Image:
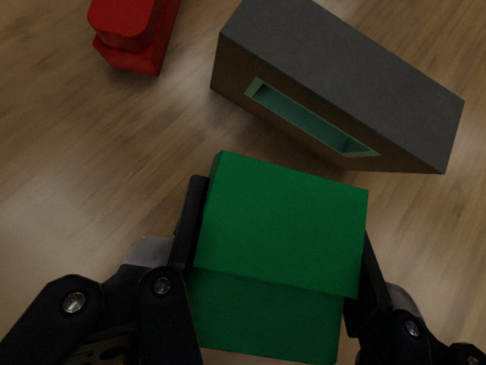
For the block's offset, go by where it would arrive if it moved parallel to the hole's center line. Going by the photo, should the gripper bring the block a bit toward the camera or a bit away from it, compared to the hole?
A bit away from the camera, 20.5 mm.

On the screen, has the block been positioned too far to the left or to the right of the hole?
It has been positioned too far to the right.

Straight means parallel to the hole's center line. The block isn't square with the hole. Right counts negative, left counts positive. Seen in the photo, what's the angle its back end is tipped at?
-15°

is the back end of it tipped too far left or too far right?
right
